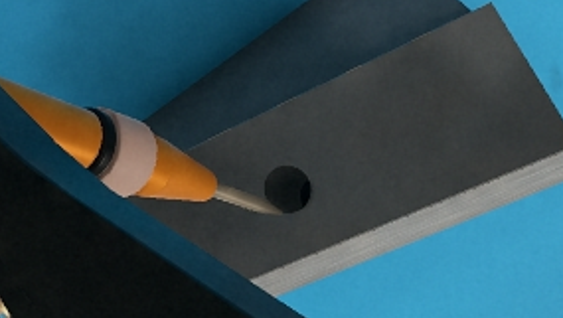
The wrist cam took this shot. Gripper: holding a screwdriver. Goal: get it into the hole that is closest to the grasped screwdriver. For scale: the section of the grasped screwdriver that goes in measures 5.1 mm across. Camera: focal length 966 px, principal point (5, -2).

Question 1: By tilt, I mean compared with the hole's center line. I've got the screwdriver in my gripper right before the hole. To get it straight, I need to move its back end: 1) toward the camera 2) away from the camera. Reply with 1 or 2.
1

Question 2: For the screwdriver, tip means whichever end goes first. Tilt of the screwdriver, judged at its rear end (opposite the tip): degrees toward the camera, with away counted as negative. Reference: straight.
-19°

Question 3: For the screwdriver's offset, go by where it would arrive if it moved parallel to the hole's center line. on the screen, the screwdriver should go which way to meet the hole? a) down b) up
b

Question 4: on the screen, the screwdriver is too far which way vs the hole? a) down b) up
a

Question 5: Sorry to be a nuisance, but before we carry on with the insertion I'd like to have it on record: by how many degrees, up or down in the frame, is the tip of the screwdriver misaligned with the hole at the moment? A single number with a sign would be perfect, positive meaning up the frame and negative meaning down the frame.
-6°
